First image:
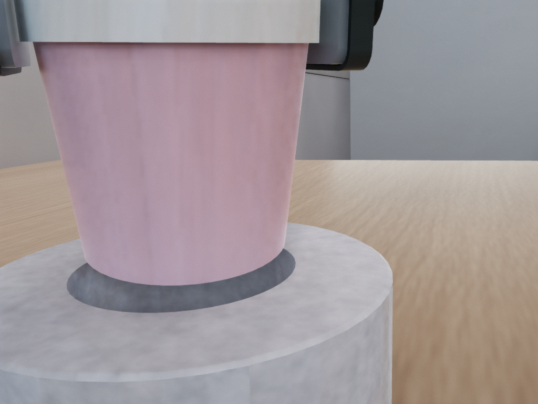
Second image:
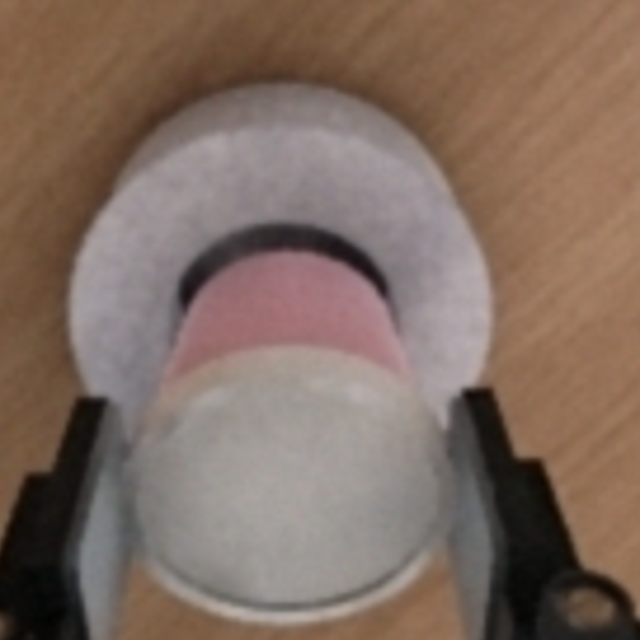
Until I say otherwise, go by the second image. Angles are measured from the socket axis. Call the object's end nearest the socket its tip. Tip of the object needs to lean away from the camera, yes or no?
Yes
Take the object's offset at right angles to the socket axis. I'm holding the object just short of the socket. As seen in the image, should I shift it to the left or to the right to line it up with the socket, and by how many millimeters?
To the left, 1 mm
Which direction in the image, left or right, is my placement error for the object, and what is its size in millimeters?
Right, 1 mm
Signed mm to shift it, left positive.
1 mm
